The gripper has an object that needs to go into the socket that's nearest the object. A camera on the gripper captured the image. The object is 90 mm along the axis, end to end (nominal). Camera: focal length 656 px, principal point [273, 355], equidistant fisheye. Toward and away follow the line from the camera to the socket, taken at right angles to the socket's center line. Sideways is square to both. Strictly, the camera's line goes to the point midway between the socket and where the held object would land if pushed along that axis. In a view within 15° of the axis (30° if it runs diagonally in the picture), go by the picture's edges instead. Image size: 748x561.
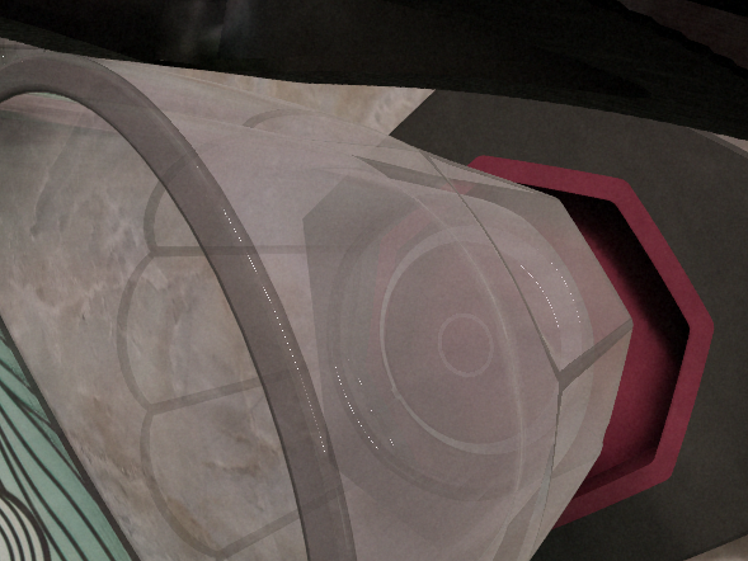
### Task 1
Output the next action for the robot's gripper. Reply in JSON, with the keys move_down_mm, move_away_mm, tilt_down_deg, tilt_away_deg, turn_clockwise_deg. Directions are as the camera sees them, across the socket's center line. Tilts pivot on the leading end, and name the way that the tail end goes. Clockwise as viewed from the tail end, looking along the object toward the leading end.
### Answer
{"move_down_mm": 5.2, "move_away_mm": -5.7, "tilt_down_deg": 2, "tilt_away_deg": -1, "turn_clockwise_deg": 0}
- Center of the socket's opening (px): [520, 349]
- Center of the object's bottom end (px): [474, 342]
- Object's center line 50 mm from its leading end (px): [302, 399]
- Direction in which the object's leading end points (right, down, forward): [0.71, -0.17, 0.68]
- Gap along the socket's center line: 6.5 mm
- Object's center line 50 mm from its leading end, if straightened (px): [313, 408]
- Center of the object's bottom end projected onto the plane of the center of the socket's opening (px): [487, 336]
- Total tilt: 2 deg
